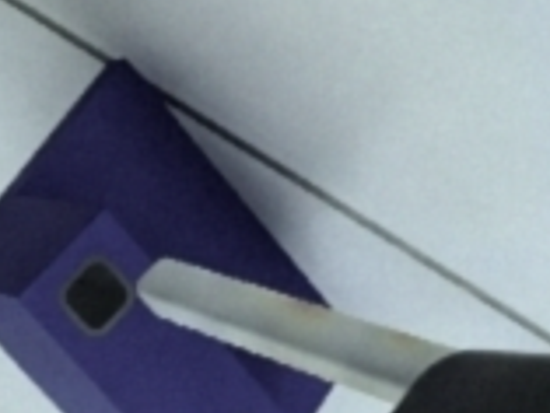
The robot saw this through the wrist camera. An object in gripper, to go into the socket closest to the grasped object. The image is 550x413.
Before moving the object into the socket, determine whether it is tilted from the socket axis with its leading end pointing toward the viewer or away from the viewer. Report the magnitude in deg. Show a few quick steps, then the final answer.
If it were straight, the object would be seen about 26° from end-on
It's seen about 20° from end-on
Its tail end leans 26 - 20 = 6° toward the viewer, so its leading end points away from the viewer
Answer: Away, 6°
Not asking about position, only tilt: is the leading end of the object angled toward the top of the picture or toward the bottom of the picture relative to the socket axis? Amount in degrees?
Up, 3°
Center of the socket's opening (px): [96, 295]
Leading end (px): [164, 287]
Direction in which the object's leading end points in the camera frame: [-0.30, -0.14, 0.94]
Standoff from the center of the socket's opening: 16.2 mm
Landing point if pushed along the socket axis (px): [98, 274]
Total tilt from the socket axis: 7°
